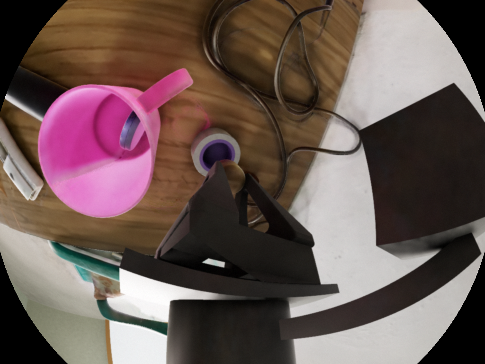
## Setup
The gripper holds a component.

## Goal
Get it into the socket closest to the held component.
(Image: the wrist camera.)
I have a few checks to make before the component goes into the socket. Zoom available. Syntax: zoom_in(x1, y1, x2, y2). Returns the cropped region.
zoom_in(160, 110, 260, 210)
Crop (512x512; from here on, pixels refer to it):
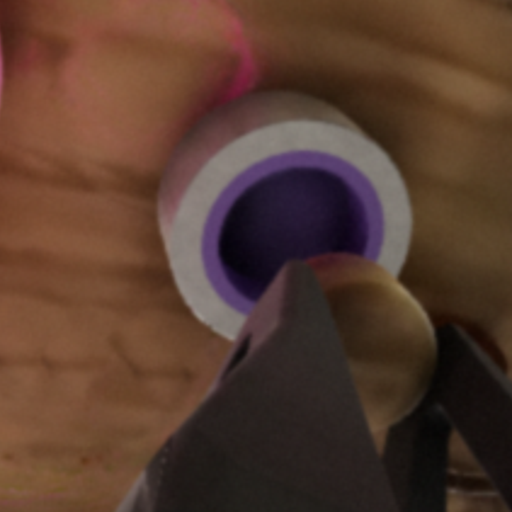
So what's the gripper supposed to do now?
Tilt the component's tail end 3 degrees to the right and 12 degrees toward the bottom of the picture, pivoting on its leading end. Shift the component 1.9 mm toward the top of the picture. Then slide it straight in.
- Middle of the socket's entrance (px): (294, 240)
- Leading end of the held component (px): (332, 325)
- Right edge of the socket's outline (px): (369, 228)
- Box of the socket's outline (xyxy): [218, 167, 368, 308]
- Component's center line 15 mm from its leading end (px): (351, 352)
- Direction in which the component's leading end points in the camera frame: [-0.30, -0.33, 0.90]
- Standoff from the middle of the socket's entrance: 33.4 mm
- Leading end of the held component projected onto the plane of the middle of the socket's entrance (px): (287, 250)
